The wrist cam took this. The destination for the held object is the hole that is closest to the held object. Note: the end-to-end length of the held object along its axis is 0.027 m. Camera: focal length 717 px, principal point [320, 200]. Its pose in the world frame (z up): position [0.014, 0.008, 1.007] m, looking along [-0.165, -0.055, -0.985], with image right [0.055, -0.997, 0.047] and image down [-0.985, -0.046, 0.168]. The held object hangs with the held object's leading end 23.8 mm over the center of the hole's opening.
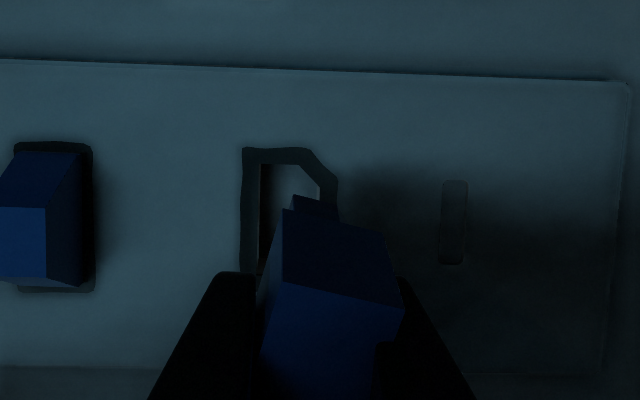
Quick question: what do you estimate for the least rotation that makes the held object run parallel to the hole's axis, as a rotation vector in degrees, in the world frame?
[-1, 13, 0]

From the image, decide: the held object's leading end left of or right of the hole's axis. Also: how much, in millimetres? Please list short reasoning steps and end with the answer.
Leading end at [305, 258], hole at [288, 221]
Gap along the axis ≈ 23.8 mm
Pushed straight in, it lands at [301, 221]
Its miss has a component of 12.9 px right
Scale that way ≈ 6.18 px/mm
Offset = 12.9 / 6.18 = 2.1 mm
So: right, 2.1 mm

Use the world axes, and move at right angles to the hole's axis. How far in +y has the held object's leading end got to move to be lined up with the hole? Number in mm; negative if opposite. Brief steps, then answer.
Move right ≈ -2.1 mm, along [0.05, -1.00, 0.00]
Move down in the image ≈ -0.1 mm, along [-1.00, -0.05, 0.00]
y: -2.1 × -1.0 + -0.1 × -0.05 = 2.1 mm
So: 2.1

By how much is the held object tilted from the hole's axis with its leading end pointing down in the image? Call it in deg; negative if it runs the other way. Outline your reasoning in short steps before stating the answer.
Leading end at [305, 258]
20 mm back along its center line: [310, 347]
If it were straight, that would be at [310, 306]
The difference has a component of 42.7 px down in the image
At about 9.3 px/mm, that's 42.7 / 9.3 = 4.6 mm
Its back end leans asin(4.6 / 20) = 13° that way, so its leading end points up in the image
So: -13

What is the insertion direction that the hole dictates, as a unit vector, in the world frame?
[0.00, 0.00, -1.00]

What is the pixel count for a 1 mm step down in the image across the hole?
6.1

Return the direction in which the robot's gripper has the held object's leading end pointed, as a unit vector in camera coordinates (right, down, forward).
[-0.05, -0.39, 0.92]

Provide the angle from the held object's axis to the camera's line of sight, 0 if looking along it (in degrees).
28 degrees

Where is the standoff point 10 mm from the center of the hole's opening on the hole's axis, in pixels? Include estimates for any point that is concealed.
[288, 234]
